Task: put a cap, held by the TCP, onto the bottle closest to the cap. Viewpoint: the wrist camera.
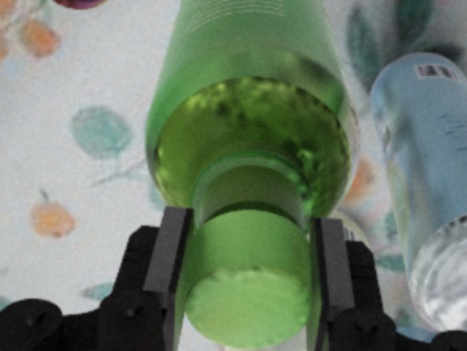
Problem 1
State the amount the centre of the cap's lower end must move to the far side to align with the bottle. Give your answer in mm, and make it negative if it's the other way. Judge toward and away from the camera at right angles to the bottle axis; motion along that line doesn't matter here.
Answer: 0
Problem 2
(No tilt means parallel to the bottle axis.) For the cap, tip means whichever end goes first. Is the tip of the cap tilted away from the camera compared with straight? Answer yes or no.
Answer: no
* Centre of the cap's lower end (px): (249, 255)
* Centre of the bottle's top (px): (251, 247)
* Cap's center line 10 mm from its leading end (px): (248, 285)
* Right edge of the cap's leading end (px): (311, 255)
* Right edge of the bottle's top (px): (305, 247)
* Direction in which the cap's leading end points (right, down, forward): [0.11, -0.58, 0.81]
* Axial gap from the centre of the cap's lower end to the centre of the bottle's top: 3 mm
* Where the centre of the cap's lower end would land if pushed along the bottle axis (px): (249, 248)
